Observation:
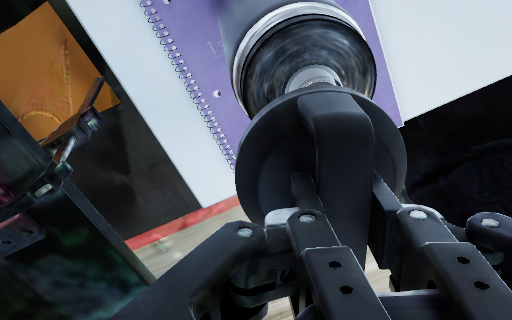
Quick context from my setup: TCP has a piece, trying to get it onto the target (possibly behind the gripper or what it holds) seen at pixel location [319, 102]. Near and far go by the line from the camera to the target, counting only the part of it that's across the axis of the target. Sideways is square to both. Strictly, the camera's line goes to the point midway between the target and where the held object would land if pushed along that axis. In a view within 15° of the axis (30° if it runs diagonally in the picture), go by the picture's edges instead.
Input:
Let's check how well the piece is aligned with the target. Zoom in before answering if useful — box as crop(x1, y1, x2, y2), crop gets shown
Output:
crop(210, 10, 480, 280)
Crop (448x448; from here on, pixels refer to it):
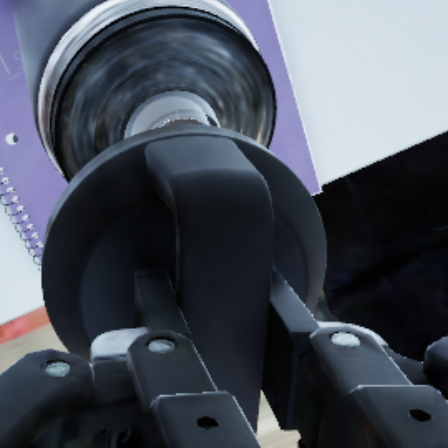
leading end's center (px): [177, 257]
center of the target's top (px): [181, 153]
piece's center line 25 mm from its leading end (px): [194, 295]
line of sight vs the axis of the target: 28.4°
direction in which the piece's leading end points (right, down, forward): [-0.05, -0.36, 0.93]
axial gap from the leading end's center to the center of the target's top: 32.8 mm
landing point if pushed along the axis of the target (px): [152, 203]
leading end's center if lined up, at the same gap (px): [211, 202]

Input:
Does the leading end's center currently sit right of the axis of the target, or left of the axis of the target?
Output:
left

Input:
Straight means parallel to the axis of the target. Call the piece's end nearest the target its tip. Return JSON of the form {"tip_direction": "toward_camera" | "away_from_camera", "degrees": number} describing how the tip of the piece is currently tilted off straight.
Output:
{"tip_direction": "away_from_camera", "degrees": 10.9}

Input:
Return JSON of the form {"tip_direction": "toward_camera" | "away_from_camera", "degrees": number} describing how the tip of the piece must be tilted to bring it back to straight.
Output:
{"tip_direction": "toward_camera", "degrees": 10.9}

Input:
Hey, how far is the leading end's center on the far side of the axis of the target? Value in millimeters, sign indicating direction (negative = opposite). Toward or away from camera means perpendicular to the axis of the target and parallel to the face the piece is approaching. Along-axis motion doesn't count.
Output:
11.0
